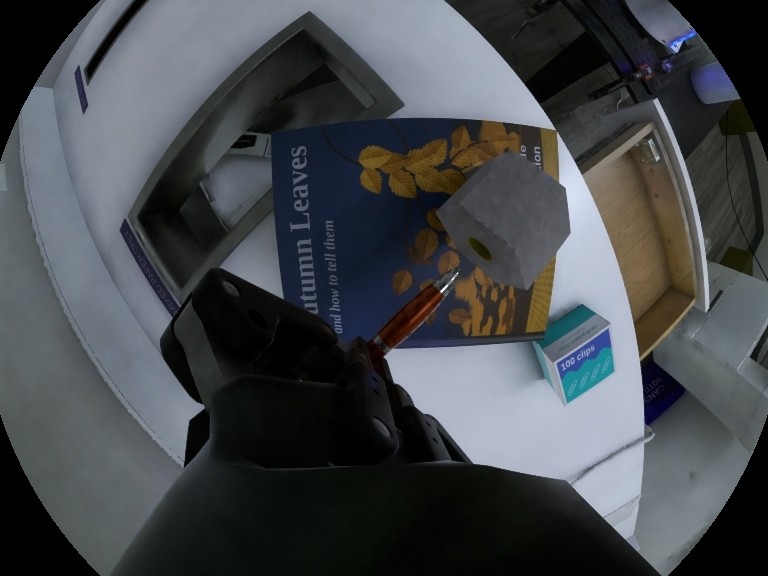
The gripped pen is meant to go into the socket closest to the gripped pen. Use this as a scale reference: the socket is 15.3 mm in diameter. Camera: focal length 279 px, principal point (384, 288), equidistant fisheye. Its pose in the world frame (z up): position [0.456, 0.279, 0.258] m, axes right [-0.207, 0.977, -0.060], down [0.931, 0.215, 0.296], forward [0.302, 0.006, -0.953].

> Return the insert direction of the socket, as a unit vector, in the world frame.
[-0.81, 0.53, -0.25]

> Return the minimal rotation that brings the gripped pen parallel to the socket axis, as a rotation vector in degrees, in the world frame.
[-4, -7, -1]

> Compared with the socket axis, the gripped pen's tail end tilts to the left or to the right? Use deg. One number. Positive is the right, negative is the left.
-2

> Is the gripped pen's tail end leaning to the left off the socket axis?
yes

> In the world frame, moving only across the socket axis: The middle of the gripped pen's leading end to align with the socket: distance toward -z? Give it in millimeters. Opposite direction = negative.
-5

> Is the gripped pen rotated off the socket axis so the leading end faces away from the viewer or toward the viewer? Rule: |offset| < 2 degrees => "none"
toward

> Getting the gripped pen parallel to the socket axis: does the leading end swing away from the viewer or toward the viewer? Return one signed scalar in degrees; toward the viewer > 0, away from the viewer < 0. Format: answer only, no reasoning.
-8

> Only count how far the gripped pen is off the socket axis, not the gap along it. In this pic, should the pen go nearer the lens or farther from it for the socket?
Nearer

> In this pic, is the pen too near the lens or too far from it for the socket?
Too far
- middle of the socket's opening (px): (480, 249)
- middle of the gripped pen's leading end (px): (459, 269)
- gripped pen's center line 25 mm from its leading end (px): (424, 303)
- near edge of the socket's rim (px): (483, 245)
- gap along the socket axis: 14 mm
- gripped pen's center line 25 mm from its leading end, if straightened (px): (425, 304)
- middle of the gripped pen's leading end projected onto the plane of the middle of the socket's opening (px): (476, 250)
